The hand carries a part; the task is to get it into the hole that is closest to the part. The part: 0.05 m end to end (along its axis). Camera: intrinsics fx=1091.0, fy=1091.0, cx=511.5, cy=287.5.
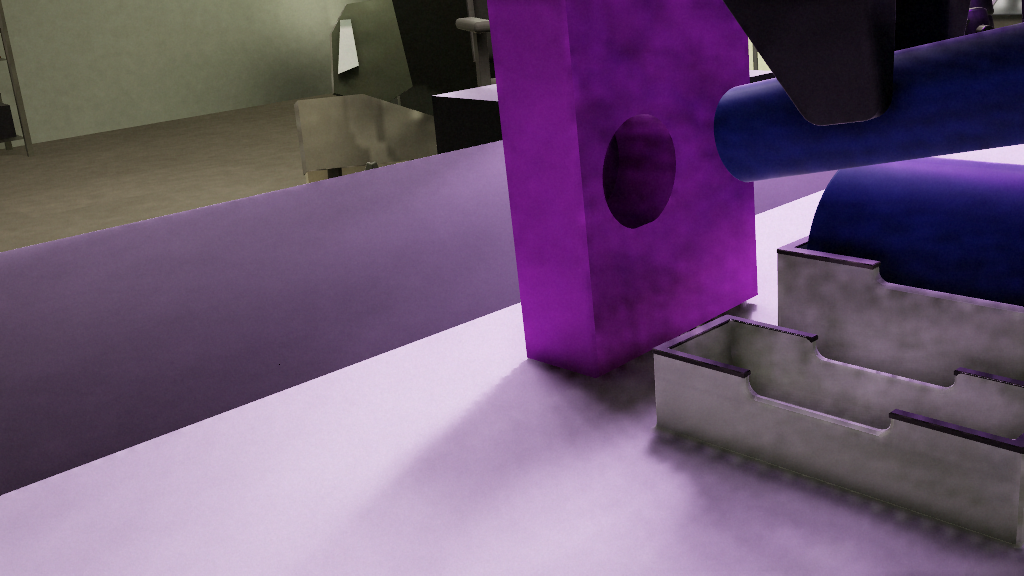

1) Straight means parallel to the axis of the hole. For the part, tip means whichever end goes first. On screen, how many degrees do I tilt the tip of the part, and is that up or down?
12°, up
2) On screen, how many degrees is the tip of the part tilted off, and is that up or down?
12°, down
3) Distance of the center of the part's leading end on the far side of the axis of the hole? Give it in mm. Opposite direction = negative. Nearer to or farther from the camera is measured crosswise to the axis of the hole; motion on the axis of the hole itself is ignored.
-1.2
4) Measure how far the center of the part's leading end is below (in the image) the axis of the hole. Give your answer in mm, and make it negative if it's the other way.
-7.4
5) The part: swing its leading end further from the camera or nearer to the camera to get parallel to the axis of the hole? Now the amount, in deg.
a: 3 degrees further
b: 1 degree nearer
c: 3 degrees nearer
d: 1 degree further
c
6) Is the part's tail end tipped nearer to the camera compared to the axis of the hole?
Yes
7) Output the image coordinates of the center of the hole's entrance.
(640, 171)
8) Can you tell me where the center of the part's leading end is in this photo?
(740, 135)
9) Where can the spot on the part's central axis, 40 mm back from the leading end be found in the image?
(996, 89)
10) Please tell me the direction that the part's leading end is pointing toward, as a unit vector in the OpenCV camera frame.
[-0.65, 0.04, 0.76]
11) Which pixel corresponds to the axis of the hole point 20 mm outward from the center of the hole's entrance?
(739, 183)
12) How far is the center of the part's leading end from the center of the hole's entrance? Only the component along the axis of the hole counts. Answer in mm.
20.1 mm
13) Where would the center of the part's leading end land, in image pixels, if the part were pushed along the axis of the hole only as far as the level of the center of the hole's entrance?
(640, 127)
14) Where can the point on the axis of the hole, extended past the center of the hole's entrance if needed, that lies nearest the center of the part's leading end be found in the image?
(739, 183)
